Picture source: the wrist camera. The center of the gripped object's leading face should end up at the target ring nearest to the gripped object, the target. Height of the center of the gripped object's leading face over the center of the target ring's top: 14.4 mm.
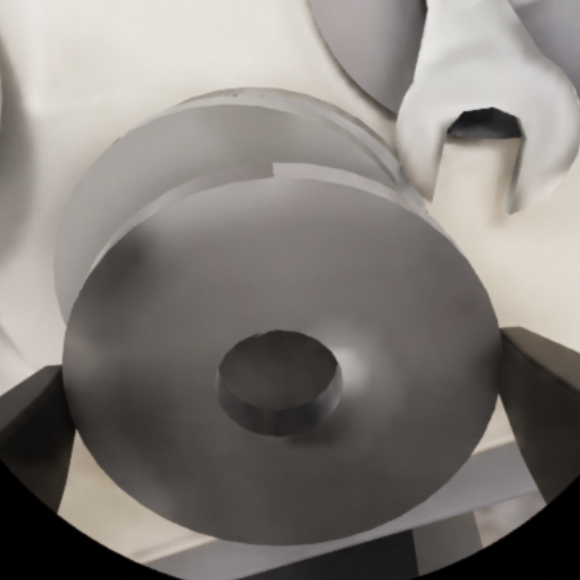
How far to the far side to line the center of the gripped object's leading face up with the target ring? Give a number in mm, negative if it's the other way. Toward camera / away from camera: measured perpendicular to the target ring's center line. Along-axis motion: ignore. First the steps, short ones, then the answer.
Leading end at (277, 360), target ring at (234, 292)
Gap along the axis ≈ 14.4 mm
Pushed straight on, it lands at (281, 321)
Its miss has a component of 20.3 px to the far side
Scale that way ≈ 4.46 px/mm
Offset = 20.3 / 4.46 = 4.6 mm
Answer: -4.6
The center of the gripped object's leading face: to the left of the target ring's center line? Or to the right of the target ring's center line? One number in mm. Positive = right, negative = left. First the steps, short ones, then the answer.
Leading end at (277, 360), target ring at (234, 292)
Gap along the axis ≈ 14.4 mm
Pushed straight on, it lands at (281, 321)
Its miss has a component of 51.0 px right
Scale that way ≈ 5.06 px/mm
Offset = 51.0 / 5.06 = 10.1 mm
Answer: +10.1
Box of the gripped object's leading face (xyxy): [73, 163, 487, 515]
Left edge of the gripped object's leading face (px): (72, 333)
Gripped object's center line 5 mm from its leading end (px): (278, 376)
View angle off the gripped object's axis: 34 degrees
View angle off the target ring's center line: 28 degrees
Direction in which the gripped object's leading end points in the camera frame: [0.04, -0.41, 0.91]
